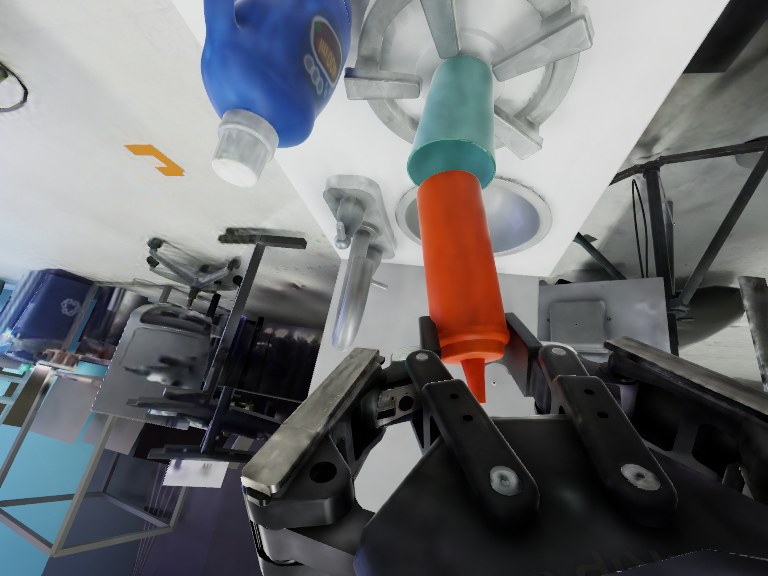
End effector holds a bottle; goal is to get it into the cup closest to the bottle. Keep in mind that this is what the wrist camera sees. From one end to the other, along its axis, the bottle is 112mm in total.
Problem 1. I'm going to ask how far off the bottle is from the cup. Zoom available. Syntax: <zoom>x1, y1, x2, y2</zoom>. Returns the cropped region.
<zoom>190, 100, 540, 450</zoom>
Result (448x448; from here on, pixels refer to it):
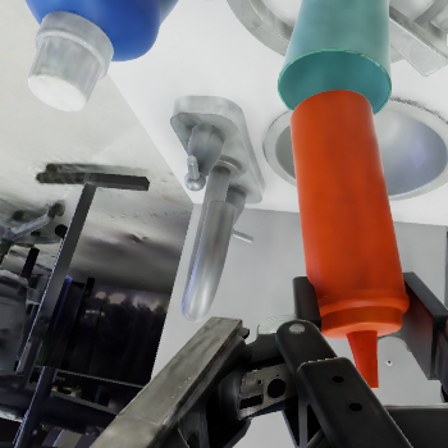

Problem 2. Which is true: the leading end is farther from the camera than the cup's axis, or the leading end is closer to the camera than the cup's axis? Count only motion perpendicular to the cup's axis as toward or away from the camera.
Farther

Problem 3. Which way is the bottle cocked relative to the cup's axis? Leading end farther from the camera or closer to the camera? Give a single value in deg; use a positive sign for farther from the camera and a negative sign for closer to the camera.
2.6

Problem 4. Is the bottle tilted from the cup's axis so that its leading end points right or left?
Left
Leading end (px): x=330, y=116
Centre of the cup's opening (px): x=332, y=91
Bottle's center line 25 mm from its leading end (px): x=337, y=166
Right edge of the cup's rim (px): x=387, y=96
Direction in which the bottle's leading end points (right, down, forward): [-0.04, -0.92, 0.40]
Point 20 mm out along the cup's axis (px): x=327, y=130

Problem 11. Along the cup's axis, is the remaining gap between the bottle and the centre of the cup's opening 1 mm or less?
No
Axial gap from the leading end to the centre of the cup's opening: 11 mm
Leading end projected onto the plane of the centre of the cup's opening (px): x=333, y=95
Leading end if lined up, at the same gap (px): x=329, y=112
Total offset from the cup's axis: 3 mm
